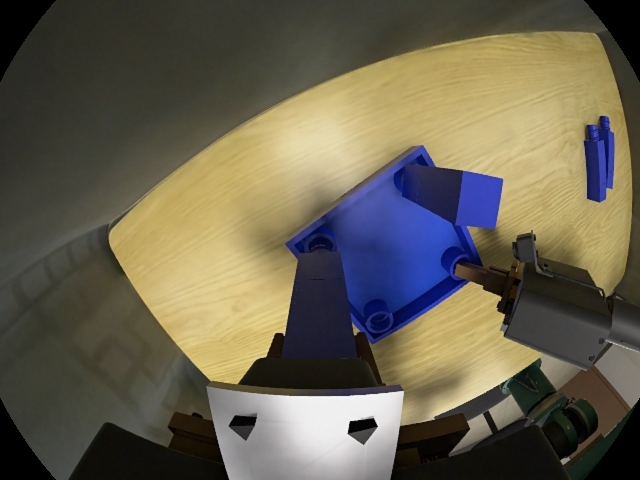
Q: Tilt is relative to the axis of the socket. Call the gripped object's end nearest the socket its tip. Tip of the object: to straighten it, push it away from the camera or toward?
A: Away
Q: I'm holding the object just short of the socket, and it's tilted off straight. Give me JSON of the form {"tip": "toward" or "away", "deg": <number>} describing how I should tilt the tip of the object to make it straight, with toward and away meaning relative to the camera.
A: {"tip": "away", "deg": 4}
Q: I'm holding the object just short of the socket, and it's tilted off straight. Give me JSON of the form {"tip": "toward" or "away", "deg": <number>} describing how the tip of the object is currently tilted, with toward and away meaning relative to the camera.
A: {"tip": "toward", "deg": 4}
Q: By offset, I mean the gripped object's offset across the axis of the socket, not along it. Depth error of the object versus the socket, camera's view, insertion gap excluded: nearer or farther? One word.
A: nearer
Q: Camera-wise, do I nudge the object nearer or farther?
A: farther
